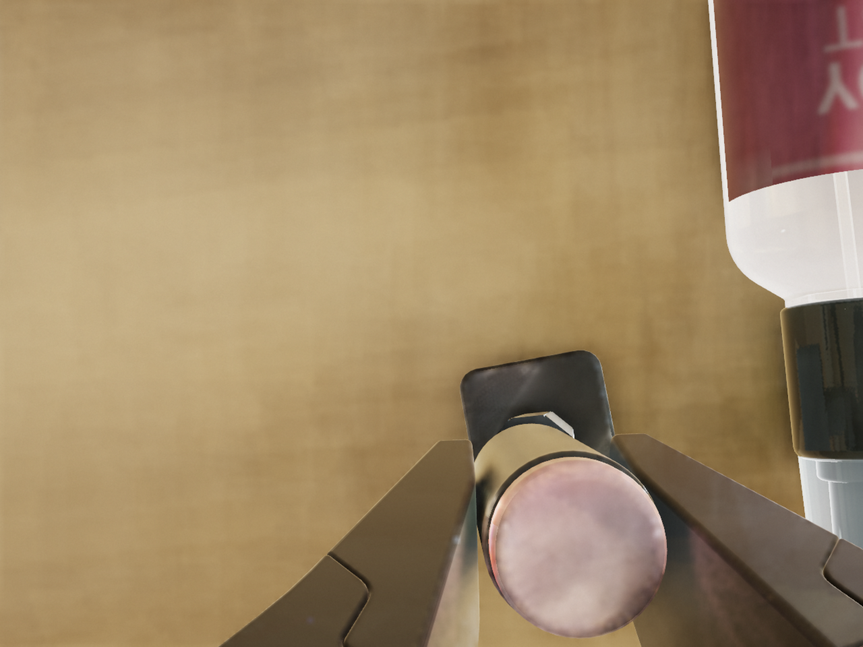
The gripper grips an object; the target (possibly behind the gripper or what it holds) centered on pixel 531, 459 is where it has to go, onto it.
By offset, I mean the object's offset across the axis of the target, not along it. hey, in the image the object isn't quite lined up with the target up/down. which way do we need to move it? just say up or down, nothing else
up
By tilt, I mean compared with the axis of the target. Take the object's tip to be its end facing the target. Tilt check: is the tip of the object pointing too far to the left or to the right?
left
